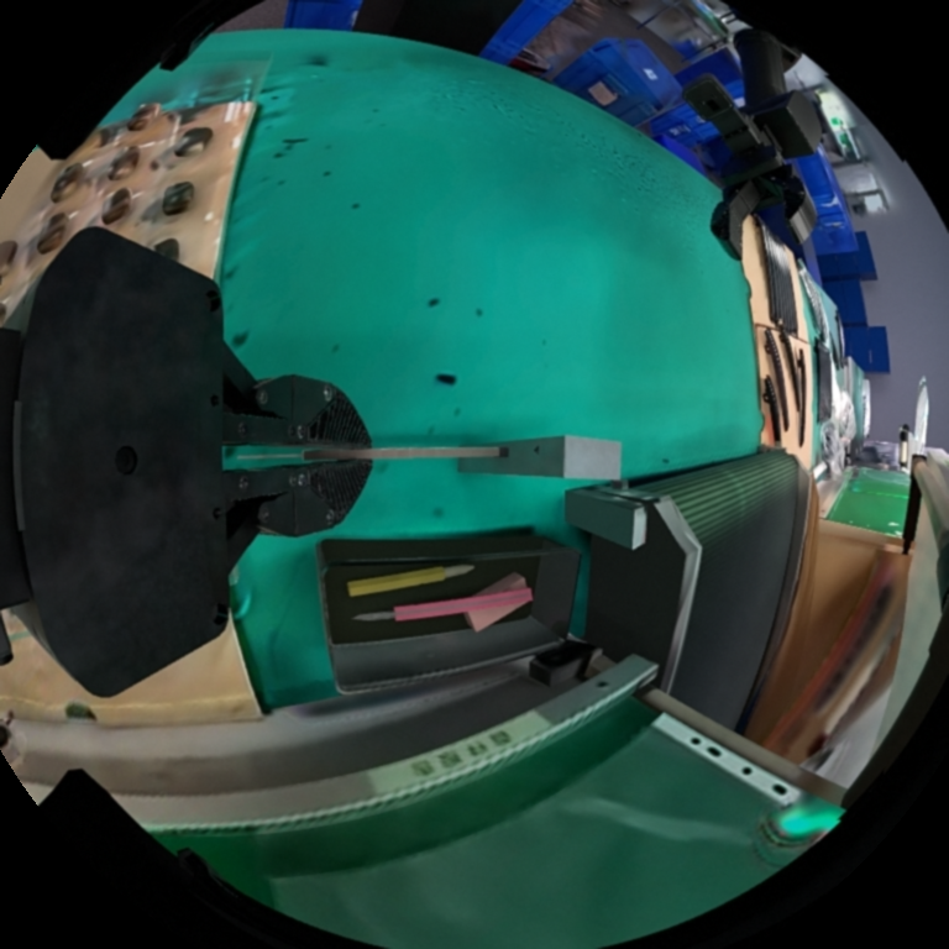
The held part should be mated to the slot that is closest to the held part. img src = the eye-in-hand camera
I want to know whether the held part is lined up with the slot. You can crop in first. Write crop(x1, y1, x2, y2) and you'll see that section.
crop(390, 370, 530, 510)
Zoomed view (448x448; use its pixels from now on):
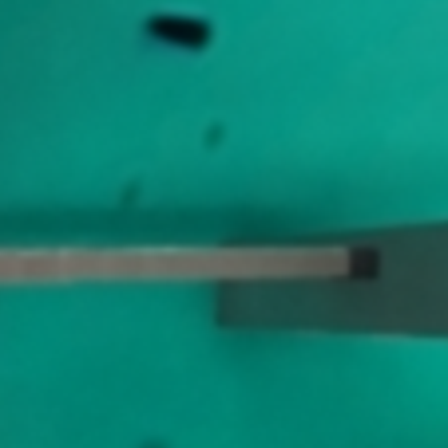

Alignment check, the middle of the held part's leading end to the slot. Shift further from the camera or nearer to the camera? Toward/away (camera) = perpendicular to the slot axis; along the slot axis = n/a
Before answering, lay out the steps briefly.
Leading end at x=332, y=261, slot at x=354, y=262
Gap along the axis ≈ 3.3 mm
Pushed straight in, it lands at x=347, y=262
Its miss has a component of 7.3 px further from the camera
Scale that way ≈ 2.72 px/mm
Offset = 7.3 / 2.72 = 2.7 mm
Final answer: Nearer

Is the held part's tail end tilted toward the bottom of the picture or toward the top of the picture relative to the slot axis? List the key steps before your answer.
Leading end at x=332, y=261
50 mm back along its center line: x=75, y=264
If it were straight, that would be at x=77, y=245
The difference has a component of 19.2 px toward the bottom of the picture
At about 5.81 px/mm, that's 19.2 / 5.81 = 3.3 mm
Its tail end leans asin(3.3 / 50) = 4° that way, so its leading end points toward the top of the picture
Final answer: Down

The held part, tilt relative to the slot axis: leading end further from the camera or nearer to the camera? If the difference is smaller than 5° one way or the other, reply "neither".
neither

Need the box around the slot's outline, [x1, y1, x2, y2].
[331, 242, 379, 280]

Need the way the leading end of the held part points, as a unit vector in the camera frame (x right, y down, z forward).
[0.90, -0.03, 0.44]

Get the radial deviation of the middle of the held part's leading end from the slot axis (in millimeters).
2.7 mm
